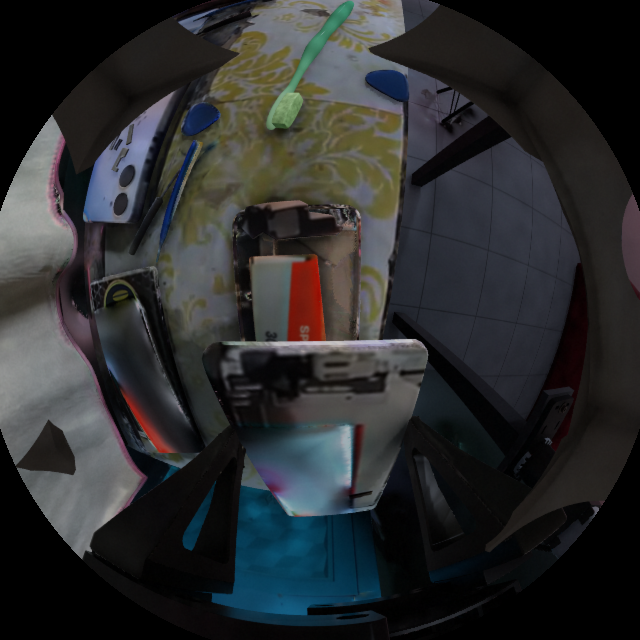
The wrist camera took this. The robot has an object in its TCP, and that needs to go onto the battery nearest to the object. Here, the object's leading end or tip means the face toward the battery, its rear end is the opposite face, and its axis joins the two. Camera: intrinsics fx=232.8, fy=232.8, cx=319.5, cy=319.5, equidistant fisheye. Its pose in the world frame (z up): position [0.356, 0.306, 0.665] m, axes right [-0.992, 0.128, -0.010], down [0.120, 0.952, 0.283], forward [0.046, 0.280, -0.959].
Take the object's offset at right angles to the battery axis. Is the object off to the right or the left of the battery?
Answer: It's off to the right.
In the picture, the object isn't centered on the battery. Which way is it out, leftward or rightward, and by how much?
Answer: Rightward, 22 mm
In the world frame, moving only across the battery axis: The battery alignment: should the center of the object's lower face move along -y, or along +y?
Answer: -y
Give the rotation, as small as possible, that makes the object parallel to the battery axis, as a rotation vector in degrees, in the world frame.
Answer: [9, 3, 0]
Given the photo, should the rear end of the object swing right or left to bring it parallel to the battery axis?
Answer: left
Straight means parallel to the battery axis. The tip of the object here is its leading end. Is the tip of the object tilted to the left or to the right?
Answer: The tip is tilted to the left.
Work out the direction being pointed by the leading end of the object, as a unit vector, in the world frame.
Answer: [0.05, -0.15, -0.99]
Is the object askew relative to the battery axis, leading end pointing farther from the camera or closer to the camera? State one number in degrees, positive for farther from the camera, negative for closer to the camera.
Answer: -8
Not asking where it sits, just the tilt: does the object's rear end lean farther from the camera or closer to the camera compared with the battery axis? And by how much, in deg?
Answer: farther, 8°
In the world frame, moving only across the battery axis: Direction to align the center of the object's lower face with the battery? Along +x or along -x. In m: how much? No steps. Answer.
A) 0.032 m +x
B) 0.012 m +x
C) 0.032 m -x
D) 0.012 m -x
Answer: B
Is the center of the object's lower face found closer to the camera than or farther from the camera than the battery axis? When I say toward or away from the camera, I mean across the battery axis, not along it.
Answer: farther
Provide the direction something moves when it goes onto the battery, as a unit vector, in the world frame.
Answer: [0.00, 0.00, -1.00]
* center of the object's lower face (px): [322, 467]
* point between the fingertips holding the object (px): [323, 434]
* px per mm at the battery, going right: 1.6
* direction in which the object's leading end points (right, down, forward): [-0.05, -0.42, 0.91]
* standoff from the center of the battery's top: 0.050 m
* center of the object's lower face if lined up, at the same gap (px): [282, 408]
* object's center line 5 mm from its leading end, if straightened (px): [322, 474]
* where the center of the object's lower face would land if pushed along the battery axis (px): [322, 411]
